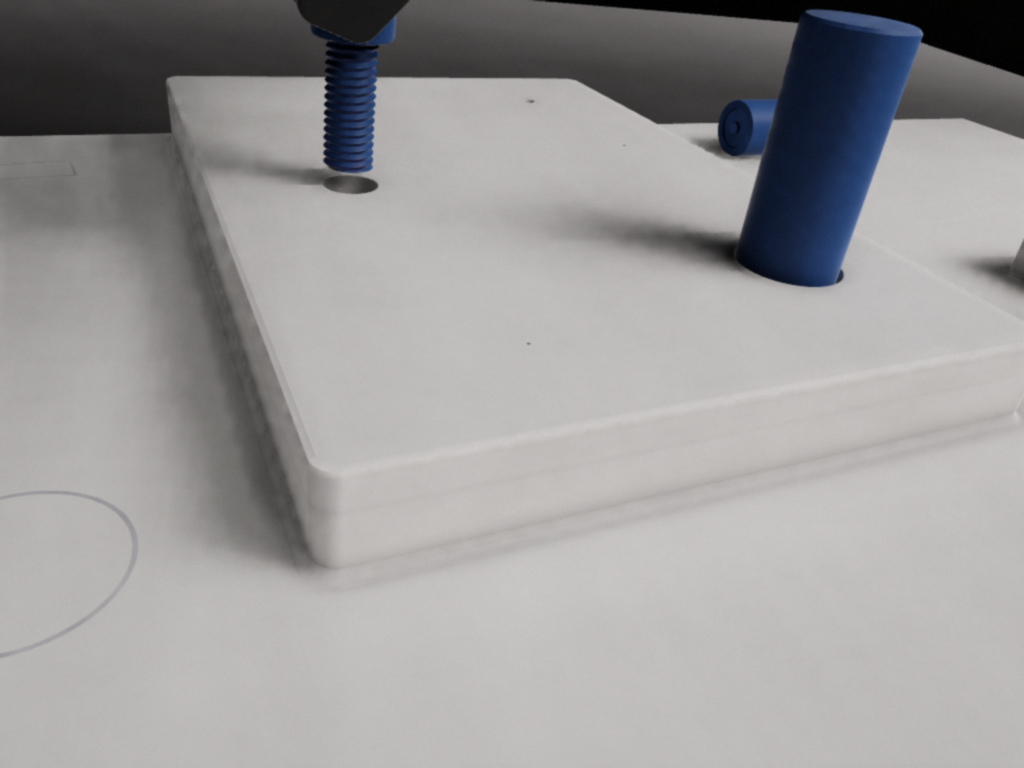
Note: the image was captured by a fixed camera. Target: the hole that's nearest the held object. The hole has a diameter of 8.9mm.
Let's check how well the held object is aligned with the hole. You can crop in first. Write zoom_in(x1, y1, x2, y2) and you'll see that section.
zoom_in(260, 20, 470, 230)
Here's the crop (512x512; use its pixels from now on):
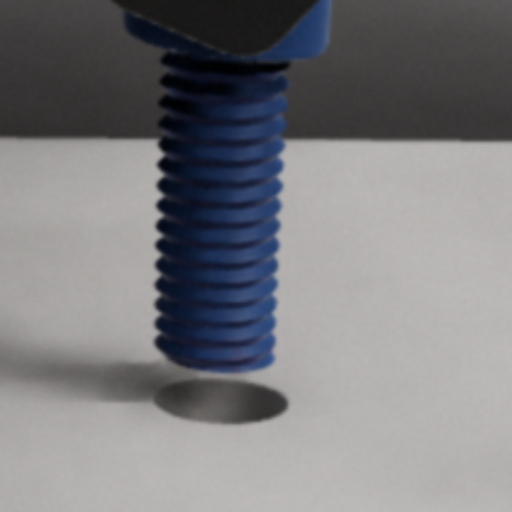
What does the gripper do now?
It's lined up and straight, so push it straight in.
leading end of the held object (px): [214, 354]
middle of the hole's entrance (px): [220, 399]
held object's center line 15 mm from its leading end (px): [221, 128]
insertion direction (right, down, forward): [-0.10, 0.84, 0.53]
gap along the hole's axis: 0.30 cm
